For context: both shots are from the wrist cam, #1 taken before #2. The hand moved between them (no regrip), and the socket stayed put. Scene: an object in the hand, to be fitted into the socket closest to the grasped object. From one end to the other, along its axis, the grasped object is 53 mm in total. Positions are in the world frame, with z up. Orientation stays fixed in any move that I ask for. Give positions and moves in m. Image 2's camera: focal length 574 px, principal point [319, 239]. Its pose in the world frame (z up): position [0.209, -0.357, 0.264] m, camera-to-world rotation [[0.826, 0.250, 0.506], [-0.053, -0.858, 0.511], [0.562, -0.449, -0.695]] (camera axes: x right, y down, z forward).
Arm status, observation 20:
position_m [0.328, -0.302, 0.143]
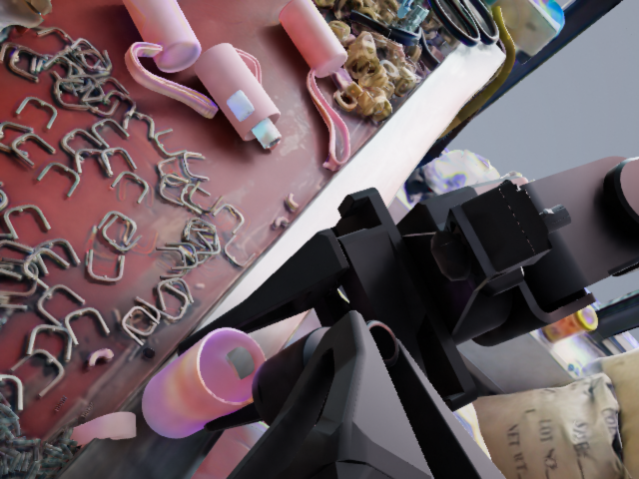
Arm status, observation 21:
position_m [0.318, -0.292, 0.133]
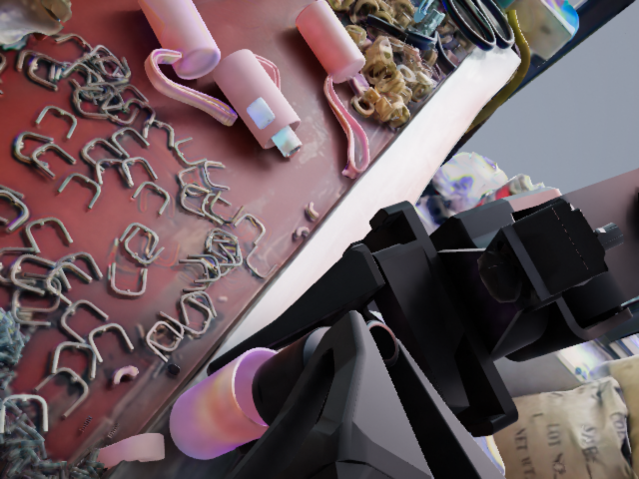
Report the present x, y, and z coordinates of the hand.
[0.318, -0.292, 0.133]
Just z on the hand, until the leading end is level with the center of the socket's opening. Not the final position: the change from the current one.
[0.000, 0.000, -0.012]
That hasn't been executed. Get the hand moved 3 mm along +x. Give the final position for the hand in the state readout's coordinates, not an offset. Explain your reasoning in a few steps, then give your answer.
Now at [0.318, -0.292, 0.133]
Move by [0.003, 0.000, 0.000]
x: 0.318 + 0.003 = 0.321
y: -0.292 + 0.000 = -0.292
z: 0.133 + 0.000 = 0.133
=> [0.321, -0.292, 0.133]
